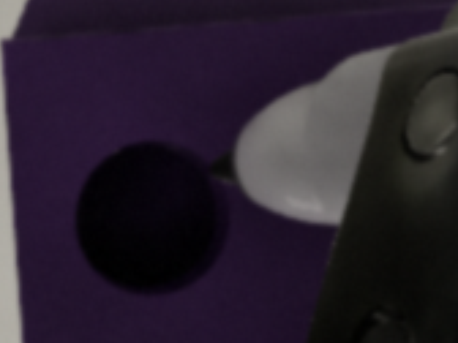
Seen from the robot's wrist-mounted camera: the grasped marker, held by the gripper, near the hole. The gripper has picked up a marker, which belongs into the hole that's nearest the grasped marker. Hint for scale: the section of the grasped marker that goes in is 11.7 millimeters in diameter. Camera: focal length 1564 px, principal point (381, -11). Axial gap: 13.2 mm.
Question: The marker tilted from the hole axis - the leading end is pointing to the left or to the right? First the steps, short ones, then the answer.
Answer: Leading end at (223, 167)
20 mm back along its center line: (334, 151)
If it were straight, that would be at (247, 163)
The difference has a component of 90.0 px to the right
At about 11.14 px/mm, that's 90.0 / 11.14 = 8.1 mm
Its tail end leans asin(8.1 / 20) = 24° that way, so its leading end points to the left
=> left

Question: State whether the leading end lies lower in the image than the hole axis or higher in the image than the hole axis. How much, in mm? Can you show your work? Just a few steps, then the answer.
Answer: Leading end at (223, 167), hole at (153, 217)
Gap along the axis ≈ 13.2 mm
Pushed straight in, it lands at (210, 169)
Its miss has a component of 47.8 px toward the top of the picture
Scale that way ≈ 9.34 px/mm
Offset = 47.8 / 9.34 = 5.1 mm
=> higher, 5.1 mm

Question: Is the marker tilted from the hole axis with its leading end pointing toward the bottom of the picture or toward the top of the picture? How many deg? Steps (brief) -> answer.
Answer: Leading end at (223, 167)
20 mm back along its center line: (334, 151)
If it were straight, that would be at (247, 163)
The difference has a component of 13.0 px toward the top of the picture
At about 11.29 px/mm, that's 13.0 / 11.29 = 1.2 mm
Its tail end leans asin(1.2 / 20) = 3° that way, so its leading end points toward the bottom of the picture
=> down, 3°

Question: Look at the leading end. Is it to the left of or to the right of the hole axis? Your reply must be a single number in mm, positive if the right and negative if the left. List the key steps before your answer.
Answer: Leading end at (223, 167), hole at (153, 217)
Gap along the axis ≈ 13.2 mm
Pushed straight in, it lands at (210, 169)
Its miss has a component of 55.9 px to the right
Scale that way ≈ 9.32 px/mm
Offset = 55.9 / 9.32 = 6.0 mm
=> +6.0
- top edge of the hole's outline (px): (154, 140)
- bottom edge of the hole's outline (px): (152, 295)
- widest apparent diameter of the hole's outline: 156 px
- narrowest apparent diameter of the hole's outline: 152 px
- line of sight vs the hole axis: 4°
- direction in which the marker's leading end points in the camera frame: [-0.58, 0.16, 0.80]
